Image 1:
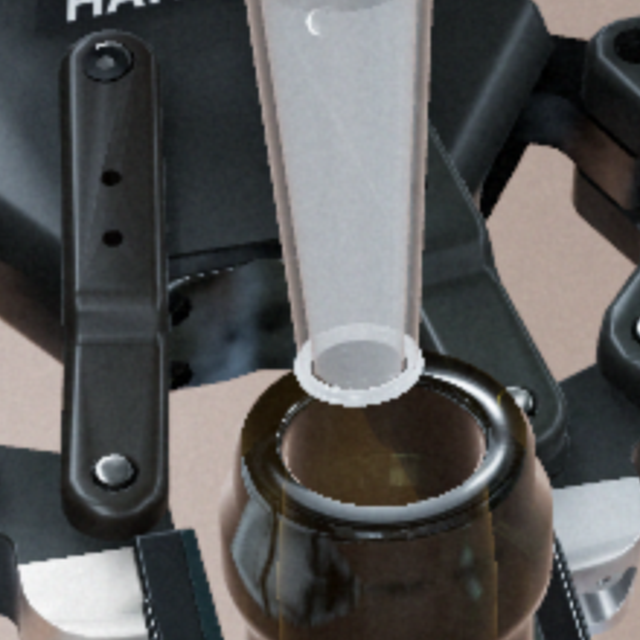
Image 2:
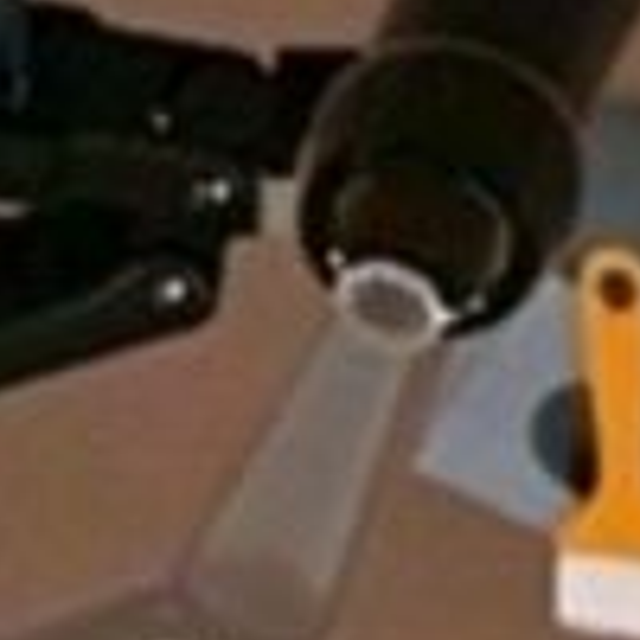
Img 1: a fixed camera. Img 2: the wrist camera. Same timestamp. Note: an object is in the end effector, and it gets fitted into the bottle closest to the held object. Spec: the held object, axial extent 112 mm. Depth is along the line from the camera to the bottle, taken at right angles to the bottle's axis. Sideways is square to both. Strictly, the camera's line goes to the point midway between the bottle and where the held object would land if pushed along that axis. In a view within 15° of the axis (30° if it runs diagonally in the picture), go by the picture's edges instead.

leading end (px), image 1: (359, 371)
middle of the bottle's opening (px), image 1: (383, 436)
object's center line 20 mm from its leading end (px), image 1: (349, 192)
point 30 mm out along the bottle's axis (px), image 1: (378, 182)
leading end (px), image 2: (391, 303)
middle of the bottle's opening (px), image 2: (415, 245)
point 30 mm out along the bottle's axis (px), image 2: (344, 432)
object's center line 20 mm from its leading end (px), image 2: (330, 429)
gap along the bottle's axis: 8 mm
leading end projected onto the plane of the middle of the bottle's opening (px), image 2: (408, 258)
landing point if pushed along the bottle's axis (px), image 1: (360, 435)

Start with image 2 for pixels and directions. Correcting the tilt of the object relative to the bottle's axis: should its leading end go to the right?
no

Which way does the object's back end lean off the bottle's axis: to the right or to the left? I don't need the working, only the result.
left

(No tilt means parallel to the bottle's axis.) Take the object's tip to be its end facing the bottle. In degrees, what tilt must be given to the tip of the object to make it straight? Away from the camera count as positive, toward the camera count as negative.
+2°

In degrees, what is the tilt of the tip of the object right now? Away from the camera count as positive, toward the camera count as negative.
-2°

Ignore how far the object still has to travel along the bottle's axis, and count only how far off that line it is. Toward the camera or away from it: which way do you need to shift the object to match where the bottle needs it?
Toward

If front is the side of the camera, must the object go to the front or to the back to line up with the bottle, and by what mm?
To the front, 2 mm.
